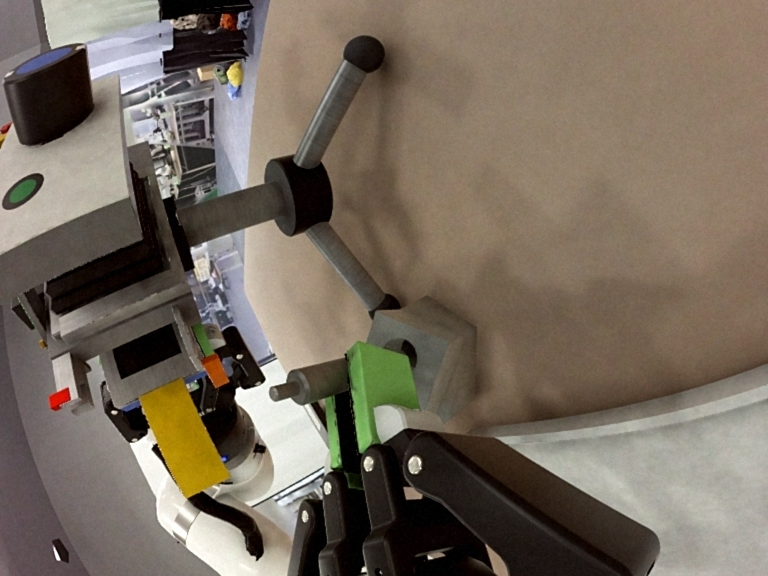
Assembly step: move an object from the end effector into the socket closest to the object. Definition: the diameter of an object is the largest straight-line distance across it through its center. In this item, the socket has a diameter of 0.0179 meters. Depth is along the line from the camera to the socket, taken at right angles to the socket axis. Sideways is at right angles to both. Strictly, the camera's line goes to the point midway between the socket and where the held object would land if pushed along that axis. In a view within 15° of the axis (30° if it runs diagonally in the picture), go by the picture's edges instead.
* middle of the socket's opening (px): (399, 357)
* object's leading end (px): (402, 356)
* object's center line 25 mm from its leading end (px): (366, 367)
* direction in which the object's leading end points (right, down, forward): [0.60, -0.02, 0.80]
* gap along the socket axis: 2 mm
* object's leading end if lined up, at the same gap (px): (397, 357)
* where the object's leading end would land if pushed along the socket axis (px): (404, 355)

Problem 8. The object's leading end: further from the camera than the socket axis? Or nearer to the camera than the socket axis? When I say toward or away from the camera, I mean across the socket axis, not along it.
nearer

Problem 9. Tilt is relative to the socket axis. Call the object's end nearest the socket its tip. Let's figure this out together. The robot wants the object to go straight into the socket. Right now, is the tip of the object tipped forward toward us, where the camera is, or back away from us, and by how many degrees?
Forward toward us, 9 degrees.

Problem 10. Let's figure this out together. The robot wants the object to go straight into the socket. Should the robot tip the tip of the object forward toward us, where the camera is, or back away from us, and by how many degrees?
Back away from us, 9 degrees.
